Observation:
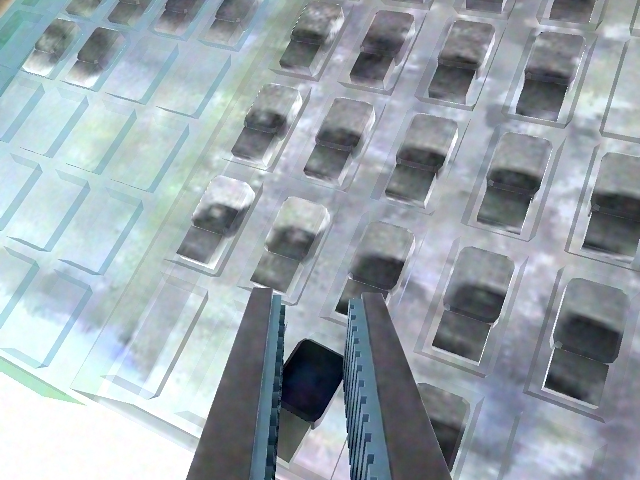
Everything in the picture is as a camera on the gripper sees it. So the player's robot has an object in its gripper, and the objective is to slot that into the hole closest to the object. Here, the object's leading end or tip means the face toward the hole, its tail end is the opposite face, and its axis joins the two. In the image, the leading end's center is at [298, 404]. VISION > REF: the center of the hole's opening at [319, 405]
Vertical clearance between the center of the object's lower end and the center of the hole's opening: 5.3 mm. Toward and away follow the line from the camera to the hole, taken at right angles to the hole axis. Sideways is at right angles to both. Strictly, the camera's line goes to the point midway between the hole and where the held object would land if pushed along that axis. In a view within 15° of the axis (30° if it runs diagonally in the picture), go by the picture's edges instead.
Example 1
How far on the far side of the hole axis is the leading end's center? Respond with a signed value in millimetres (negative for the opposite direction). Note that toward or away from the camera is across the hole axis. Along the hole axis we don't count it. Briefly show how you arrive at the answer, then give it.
Leading end at [298, 404], hole at [319, 405]
Gap along the axis ≈ 5.3 mm
Pushed straight in, it lands at [303, 407]
Its miss has a component of 12.7 px further from the camera
Scale that way ≈ 3.78 px/mm
Offset = 12.7 / 3.78 = 3.4 mm
Final answer: 3.4

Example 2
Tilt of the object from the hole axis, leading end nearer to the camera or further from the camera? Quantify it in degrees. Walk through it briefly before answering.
Leading end at [298, 404]
10 mm back along its center line: [299, 388]
If it were straight, that would be at [286, 399]
The difference has a component of 5.1 px nearer to the camera
At about 4.1 px/mm, that's 5.1 / 4.1 = 1.2 mm
Its tail end leans asin(1.2 / 10) = 7° that way, so its leading end points further from the camera
Final answer: further, 7 deg

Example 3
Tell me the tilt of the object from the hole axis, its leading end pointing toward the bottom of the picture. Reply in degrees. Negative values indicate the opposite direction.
20

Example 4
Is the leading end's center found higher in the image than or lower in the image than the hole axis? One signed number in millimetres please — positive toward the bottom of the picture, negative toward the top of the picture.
2.4

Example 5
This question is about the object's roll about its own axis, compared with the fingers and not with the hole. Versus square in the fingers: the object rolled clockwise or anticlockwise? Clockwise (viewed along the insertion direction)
clockwise

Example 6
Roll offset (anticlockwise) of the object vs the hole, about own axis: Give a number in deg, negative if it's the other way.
-4

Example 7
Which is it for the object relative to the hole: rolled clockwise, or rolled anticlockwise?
clockwise

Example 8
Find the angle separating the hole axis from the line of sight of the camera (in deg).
15 deg

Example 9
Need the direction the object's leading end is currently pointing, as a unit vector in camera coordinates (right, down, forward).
[-0.05, 0.63, 0.78]

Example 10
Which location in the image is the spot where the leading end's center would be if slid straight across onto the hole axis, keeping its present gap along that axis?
[314, 402]
